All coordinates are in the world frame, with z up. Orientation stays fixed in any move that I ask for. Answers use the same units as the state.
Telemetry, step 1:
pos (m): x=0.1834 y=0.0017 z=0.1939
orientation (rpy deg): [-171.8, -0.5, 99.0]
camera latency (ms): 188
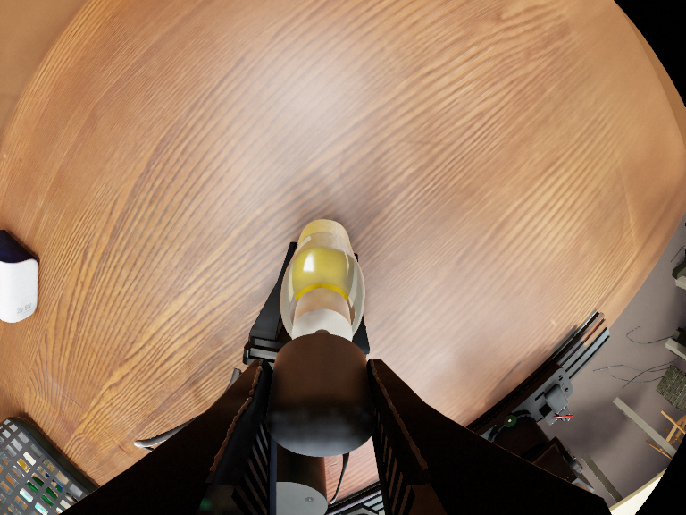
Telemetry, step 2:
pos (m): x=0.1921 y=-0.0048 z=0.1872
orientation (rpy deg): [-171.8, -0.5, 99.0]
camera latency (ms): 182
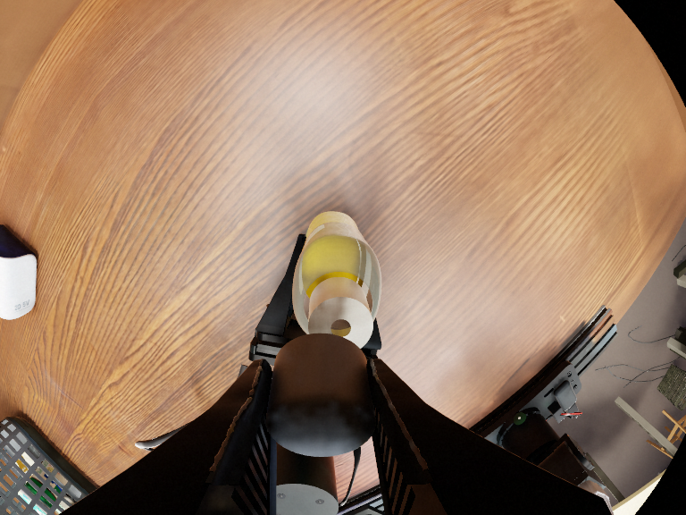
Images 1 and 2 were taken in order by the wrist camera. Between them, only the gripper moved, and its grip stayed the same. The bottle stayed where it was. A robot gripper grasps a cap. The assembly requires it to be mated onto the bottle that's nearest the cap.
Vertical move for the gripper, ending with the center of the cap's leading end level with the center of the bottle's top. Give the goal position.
x=0.1921 y=-0.0048 z=0.1660
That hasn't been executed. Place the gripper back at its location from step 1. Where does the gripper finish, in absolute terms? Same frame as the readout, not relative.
x=0.1834 y=0.0017 z=0.1939
